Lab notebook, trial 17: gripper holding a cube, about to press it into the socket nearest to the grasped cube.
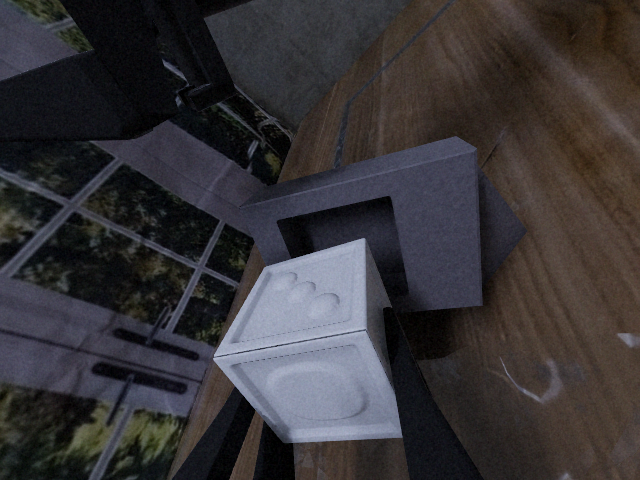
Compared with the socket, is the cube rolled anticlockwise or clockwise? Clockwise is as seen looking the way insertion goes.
Anticlockwise

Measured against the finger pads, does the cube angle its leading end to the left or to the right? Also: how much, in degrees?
0°

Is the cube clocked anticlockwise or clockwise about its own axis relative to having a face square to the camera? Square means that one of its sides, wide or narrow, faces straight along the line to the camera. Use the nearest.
Anticlockwise

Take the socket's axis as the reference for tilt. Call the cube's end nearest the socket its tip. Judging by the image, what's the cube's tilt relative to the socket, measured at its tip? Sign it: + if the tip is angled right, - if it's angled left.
-2°

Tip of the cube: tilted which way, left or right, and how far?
2° to the left

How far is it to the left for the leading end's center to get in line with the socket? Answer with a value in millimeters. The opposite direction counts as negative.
-2.5

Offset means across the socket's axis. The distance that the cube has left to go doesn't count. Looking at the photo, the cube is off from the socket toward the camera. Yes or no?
No

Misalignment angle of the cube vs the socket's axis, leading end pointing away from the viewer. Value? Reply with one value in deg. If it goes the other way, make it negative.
1

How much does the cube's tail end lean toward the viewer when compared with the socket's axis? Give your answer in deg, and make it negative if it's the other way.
1
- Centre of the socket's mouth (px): (344, 258)
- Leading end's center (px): (332, 294)
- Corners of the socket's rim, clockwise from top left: (275, 220), (390, 195), (409, 295), (310, 305)
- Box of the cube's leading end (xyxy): [263, 236, 398, 338]
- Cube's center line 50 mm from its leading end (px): (317, 390)
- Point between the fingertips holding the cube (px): (328, 325)
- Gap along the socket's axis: 5.4 mm
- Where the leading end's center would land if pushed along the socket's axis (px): (333, 287)
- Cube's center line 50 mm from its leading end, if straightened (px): (312, 390)
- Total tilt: 2°
